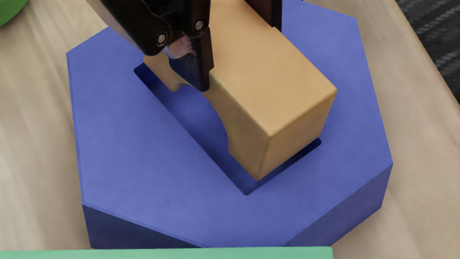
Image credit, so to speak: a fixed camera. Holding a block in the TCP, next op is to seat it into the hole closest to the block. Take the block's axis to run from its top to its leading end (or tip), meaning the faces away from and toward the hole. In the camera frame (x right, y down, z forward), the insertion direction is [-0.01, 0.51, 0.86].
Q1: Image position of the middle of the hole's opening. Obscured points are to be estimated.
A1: x=225, y=105
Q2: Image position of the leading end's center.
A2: x=230, y=99
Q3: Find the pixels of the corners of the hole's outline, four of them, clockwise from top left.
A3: x=131, y=70, x=206, y=21, x=323, y=142, x=246, y=197
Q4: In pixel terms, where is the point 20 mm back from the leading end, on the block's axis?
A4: x=236, y=74
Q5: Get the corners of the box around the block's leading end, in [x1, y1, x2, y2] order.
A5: [141, 19, 320, 184]
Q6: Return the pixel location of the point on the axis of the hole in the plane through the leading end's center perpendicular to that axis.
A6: x=225, y=98
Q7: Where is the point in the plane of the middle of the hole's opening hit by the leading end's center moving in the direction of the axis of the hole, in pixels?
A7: x=230, y=106
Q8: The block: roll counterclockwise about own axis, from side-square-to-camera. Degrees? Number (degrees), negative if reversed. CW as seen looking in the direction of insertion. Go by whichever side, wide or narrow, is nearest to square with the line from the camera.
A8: -36
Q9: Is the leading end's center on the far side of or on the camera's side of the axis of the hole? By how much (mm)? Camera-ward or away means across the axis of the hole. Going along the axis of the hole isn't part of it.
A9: 0.2 mm to the camera's side
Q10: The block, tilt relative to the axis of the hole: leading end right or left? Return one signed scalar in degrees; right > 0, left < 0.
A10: -7
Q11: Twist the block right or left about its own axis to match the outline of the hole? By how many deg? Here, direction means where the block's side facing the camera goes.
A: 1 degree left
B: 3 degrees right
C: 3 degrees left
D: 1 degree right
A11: C
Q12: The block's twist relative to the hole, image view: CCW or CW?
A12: CCW
